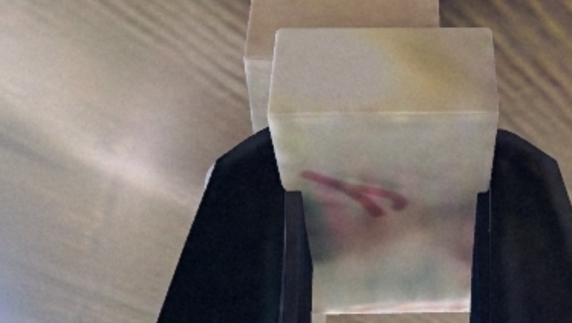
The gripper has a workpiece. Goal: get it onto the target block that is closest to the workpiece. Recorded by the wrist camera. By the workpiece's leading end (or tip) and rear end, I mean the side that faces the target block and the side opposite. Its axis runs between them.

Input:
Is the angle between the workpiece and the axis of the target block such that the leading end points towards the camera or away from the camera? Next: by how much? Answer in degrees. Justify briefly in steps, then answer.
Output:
Leading end at [388, 150]
10 mm back along its center line: [388, 204]
If it were straight, that would be at [388, 204]
The difference has a component of 0.6 px towards the camera
At about 3.22 px/mm, that's 0.6 / 3.22 = 0.2 mm
Its rear end leans asin(0.2 / 10) = 1° that way, so its leading end points away from the camera
Answer: 1 deg away

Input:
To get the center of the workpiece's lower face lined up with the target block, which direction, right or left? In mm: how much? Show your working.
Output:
Leading end at [388, 150], target block at [342, 118]
Gap along the axis ≈ 2.2 mm
Pushed straight on, it lands at [389, 138]
Its miss has a component of 47.2 px right
Scale that way ≈ 6.32 px/mm
Offset = 47.2 / 6.32 = 7.5 mm
Answer: 7.5 mm left

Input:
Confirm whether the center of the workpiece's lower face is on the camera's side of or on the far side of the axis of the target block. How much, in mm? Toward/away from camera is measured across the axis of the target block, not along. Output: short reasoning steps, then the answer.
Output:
Leading end at [388, 150], target block at [342, 118]
Gap along the axis ≈ 2.2 mm
Pushed straight on, it lands at [389, 138]
Its miss has a component of 18.8 px away from the camera
Scale that way ≈ 3.55 px/mm
Offset = 18.8 / 3.55 = 5.3 mm
Answer: 5.3 mm to the far side

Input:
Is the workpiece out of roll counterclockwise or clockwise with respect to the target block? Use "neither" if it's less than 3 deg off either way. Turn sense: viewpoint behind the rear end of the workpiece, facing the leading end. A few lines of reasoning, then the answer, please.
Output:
Across its leading end, its midline runs from [298, 151] to [478, 149]
Matched to the target block, that would run from [298, 147] to [477, 152]
So it's rolled about 4° counterclockwise
Answer: counterclockwise

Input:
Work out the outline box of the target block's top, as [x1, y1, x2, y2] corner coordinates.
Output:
[240, 57, 442, 169]

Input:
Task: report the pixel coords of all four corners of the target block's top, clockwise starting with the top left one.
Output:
[240, 57], [442, 64], [426, 169], [256, 164]

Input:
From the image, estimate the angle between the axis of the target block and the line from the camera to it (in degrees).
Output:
55

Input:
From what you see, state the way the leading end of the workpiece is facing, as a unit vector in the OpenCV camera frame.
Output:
[-0.04, -0.80, 0.60]
